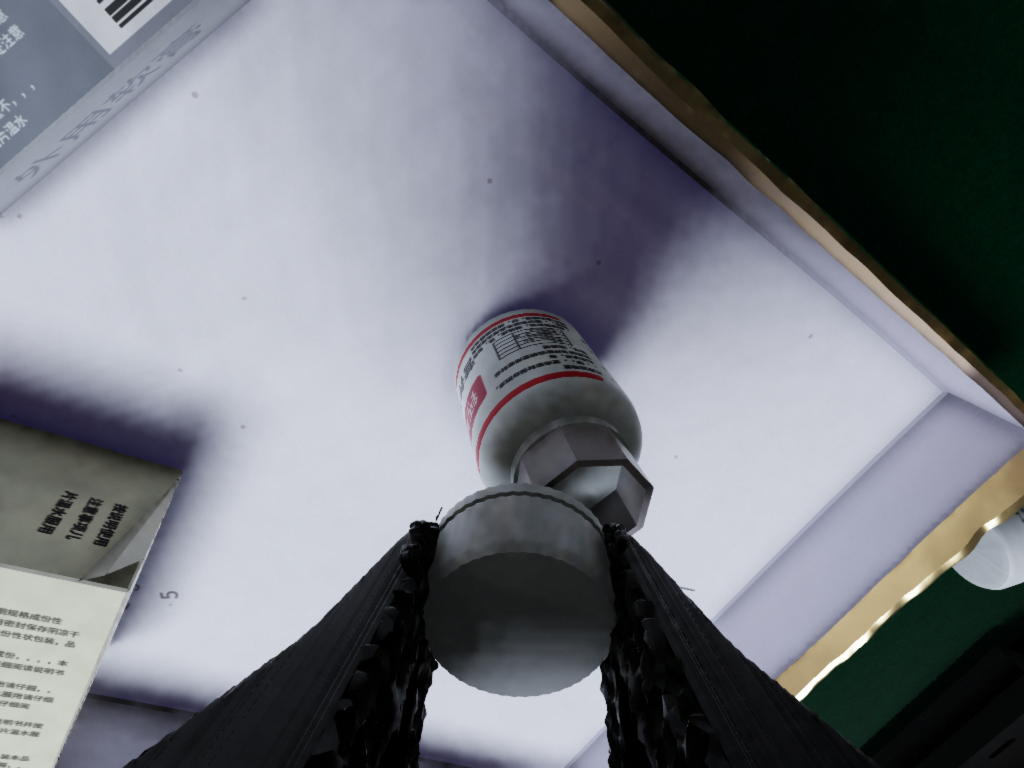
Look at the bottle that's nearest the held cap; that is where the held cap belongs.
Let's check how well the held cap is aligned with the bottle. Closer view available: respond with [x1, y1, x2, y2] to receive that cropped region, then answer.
[240, 258, 750, 768]
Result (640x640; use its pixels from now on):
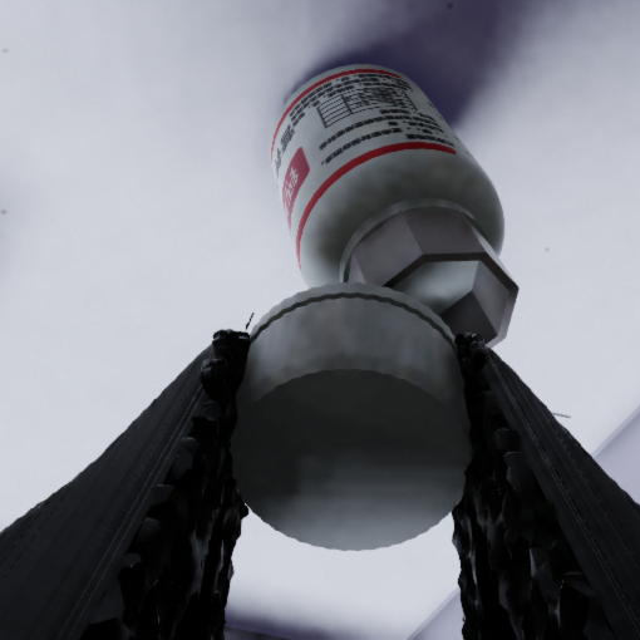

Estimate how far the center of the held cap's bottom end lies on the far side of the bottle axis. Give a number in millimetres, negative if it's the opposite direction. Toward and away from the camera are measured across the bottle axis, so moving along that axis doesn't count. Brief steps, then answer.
Leading end at (351, 376), bottle at (441, 317)
Gap along the axis ≈ 8.7 mm
Pushed straight on, it lands at (338, 332)
Its miss has a component of 25.4 px towards the camera
Scale that way ≈ 5.13 px/mm
Offset = 25.4 / 5.13 = 5.0 mm
So: -5.0

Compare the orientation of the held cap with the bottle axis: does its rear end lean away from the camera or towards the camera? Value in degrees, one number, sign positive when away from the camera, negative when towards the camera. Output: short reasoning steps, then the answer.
Leading end at (351, 376)
10 mm back along its center line: (350, 431)
If it were straight, that would be at (370, 435)
The difference has a component of 9.1 px towards the camera
At about 5.65 px/mm, that's 9.1 / 5.65 = 1.6 mm
Its rear end leans asin(1.6 / 10) = 9° that way, so its leading end points away from the camera
So: -9

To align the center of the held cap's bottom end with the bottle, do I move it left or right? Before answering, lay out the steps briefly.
Leading end at (351, 376), bottle at (441, 317)
Gap along the axis ≈ 8.7 mm
Pushed straight on, it lands at (338, 332)
Its miss has a component of 101.0 px left
Scale that way ≈ 6.93 px/mm
Offset = 101.0 / 6.93 = 14.6 mm
So: right

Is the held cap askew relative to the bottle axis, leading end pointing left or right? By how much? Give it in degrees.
right, 11°
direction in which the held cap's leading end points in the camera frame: [0.03, -0.40, 0.92]
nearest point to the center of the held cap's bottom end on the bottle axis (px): (461, 358)
